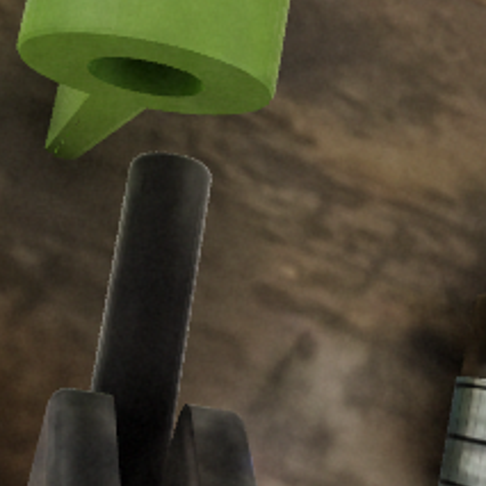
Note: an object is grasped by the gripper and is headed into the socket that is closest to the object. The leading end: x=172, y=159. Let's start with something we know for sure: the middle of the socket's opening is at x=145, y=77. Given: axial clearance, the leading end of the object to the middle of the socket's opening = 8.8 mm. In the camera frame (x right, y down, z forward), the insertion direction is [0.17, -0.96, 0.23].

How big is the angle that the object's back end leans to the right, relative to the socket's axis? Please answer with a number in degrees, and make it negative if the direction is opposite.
1

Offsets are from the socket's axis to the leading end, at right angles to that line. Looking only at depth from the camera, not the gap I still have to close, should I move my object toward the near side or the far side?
Toward the near side.

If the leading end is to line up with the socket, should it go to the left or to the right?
left
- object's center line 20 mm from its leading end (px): x=145, y=325
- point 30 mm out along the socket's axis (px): x=97, y=327
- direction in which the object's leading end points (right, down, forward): [0.15, -0.95, 0.26]
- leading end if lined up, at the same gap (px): x=131, y=148
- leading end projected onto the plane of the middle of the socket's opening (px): x=185, y=90
